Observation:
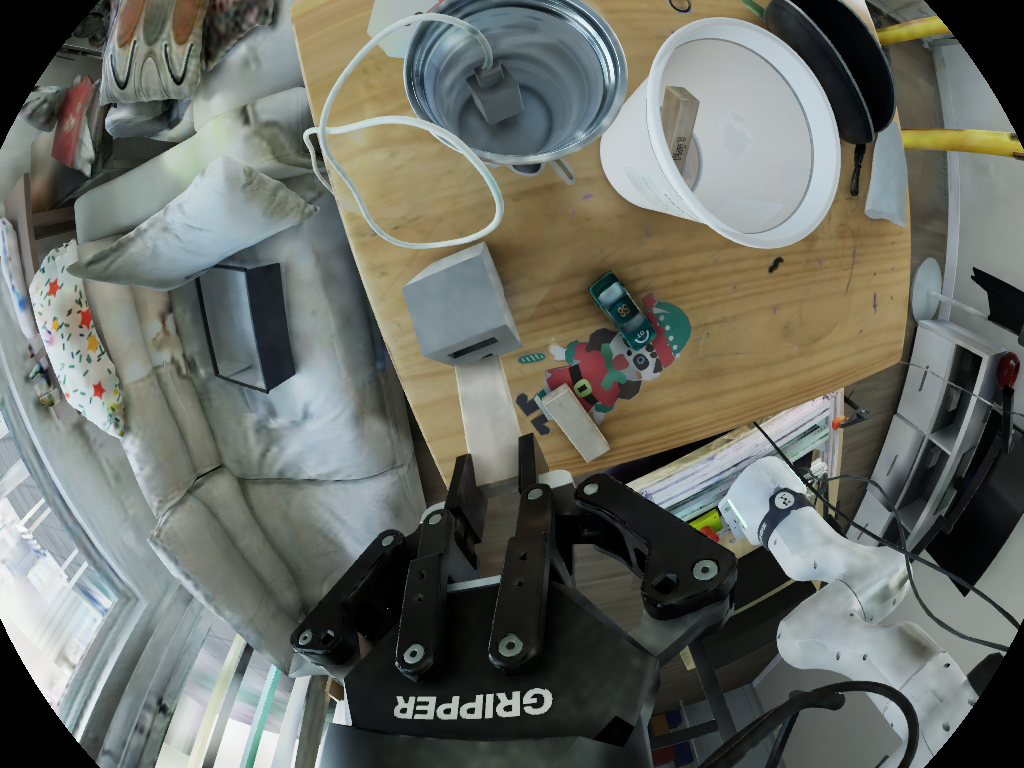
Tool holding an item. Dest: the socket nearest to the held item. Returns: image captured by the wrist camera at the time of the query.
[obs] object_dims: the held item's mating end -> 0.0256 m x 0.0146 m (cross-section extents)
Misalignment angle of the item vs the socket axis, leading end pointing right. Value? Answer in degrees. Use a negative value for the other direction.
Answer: 5

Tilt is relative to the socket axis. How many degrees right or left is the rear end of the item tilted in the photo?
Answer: 5° left.

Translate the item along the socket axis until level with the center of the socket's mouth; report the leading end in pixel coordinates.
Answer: [474, 352]

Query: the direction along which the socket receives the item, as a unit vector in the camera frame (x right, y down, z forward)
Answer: [-0.34, -0.94, 0.09]

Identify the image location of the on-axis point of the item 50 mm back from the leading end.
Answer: [495, 440]

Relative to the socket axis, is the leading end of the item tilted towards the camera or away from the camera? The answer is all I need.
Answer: Away

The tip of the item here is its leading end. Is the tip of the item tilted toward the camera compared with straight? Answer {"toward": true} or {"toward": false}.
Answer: {"toward": false}

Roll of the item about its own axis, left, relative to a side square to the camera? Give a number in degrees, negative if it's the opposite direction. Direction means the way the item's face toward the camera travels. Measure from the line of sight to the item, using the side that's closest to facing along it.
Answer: 4

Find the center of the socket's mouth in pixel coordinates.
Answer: [473, 348]

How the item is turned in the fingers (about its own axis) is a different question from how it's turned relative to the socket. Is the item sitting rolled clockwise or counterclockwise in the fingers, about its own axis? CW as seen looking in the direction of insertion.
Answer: Clockwise

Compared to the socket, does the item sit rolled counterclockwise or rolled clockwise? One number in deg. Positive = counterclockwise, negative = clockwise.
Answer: -10

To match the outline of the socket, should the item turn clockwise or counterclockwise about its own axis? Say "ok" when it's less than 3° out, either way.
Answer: Counterclockwise

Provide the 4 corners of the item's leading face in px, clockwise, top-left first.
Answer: [454, 364], [499, 353], [503, 371], [460, 382]

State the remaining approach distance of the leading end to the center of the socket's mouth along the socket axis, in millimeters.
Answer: 9.3 mm

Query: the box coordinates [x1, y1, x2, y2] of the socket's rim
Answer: [446, 336, 498, 358]

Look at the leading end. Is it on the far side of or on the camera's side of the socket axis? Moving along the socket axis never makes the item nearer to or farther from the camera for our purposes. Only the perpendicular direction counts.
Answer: Far side
